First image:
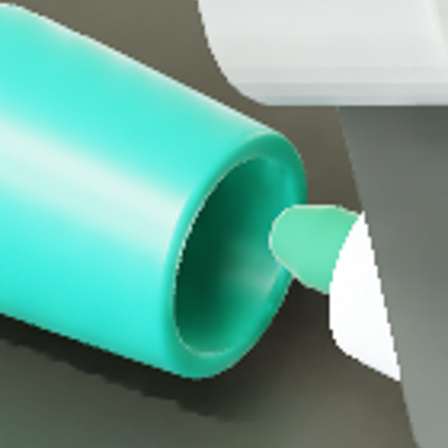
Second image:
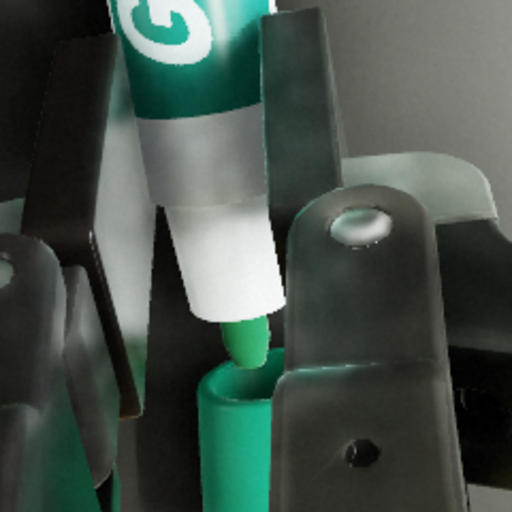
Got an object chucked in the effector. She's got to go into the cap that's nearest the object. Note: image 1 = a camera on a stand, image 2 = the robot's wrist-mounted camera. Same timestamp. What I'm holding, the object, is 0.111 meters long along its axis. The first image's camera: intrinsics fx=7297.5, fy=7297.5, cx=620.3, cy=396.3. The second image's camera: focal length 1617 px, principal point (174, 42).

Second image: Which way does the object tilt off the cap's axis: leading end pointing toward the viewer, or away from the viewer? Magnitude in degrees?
1 degree toward

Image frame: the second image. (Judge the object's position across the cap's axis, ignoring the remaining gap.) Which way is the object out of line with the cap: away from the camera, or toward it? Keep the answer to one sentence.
It is out of line toward the camera.

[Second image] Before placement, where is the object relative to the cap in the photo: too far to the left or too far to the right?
It's too far to the left.

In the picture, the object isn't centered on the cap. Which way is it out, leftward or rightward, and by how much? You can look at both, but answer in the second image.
Leftward, 2 mm
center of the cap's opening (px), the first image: (236, 255)
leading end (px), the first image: (282, 230)
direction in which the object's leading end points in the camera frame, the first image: [-0.84, -0.33, 0.43]
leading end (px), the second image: (250, 365)
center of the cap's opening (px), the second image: (268, 375)
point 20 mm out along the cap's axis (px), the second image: (240, 206)
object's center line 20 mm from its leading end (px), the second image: (222, 192)
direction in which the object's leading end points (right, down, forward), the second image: [0.16, 0.97, 0.16]
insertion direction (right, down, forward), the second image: [0.16, 0.97, 0.17]
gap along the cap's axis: 2 mm
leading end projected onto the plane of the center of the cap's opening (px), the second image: (254, 384)
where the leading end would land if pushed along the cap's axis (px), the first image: (251, 219)
